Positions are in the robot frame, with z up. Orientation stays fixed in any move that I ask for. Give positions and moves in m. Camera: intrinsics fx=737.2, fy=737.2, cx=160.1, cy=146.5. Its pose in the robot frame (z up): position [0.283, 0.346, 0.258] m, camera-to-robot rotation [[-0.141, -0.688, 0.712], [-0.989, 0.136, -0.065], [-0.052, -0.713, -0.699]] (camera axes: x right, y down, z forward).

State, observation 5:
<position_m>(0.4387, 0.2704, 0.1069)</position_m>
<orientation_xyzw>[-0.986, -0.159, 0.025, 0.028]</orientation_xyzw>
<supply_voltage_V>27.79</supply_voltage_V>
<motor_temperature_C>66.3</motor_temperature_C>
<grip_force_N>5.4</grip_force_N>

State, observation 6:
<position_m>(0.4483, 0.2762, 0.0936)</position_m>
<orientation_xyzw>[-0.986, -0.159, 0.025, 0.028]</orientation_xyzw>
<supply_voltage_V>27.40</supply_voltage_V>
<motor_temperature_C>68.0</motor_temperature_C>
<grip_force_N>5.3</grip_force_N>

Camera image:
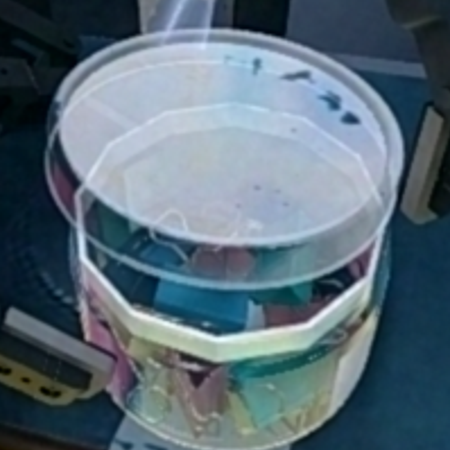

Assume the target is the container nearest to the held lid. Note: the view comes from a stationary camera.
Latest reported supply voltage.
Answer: 27.40 V
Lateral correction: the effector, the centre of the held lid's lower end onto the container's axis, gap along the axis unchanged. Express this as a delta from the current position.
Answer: (-0.0072, -0.0015, 0.0000)
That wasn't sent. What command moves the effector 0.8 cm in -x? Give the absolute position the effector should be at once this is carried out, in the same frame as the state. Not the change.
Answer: (0.4403, 0.2762, 0.0936)
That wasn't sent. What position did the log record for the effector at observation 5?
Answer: (0.4387, 0.2704, 0.1069)
